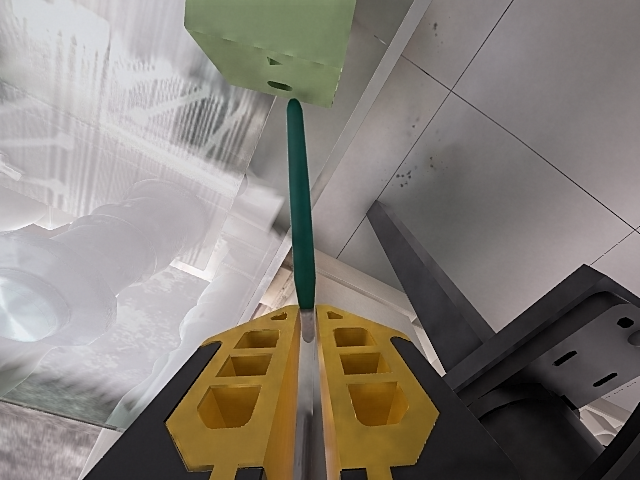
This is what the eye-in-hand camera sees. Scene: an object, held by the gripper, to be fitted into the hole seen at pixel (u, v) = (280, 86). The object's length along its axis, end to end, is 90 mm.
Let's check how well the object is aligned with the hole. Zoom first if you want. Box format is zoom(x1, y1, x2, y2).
zoom(230, 60, 360, 190)
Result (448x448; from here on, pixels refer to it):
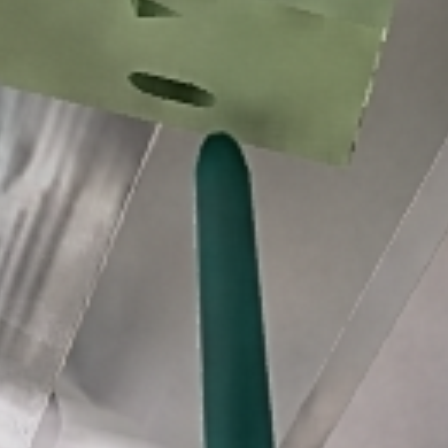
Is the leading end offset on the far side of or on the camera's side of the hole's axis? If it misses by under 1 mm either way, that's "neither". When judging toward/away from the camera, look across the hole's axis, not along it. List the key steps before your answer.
Leading end at [219, 136], hole at [173, 90]
Gap along the axis ≈ 1.7 mm
Pushed straight in, it lands at [222, 116]
Its miss has a component of 11.0 px away from the camera
Scale that way ≈ 4.0 px/mm
Offset = 11.0 / 4.0 = 2.8 mm
=> far side
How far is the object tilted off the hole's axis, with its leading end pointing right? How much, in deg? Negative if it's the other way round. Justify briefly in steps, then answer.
Leading end at [219, 136]
20 mm back along its center line: [234, 360]
If it were straight, that would be at [183, 355]
The difference has a component of 50.1 px right
At about 10.24 px/mm, that's 50.1 / 10.24 = 4.9 mm
Its rear end leans asin(4.9 / 20) = 14° that way, so its leading end points left
=> -14
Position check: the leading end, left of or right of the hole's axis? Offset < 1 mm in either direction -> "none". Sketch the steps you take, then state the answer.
Leading end at [219, 136], hole at [173, 90]
Gap along the axis ≈ 1.7 mm
Pushed straight in, it lands at [222, 116]
Its miss has a component of 53.5 px right
Scale that way ≈ 11.42 px/mm
Offset = 53.5 / 11.42 = 4.7 mm
=> right
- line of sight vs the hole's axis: 72 degrees
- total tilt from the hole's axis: 14 degrees
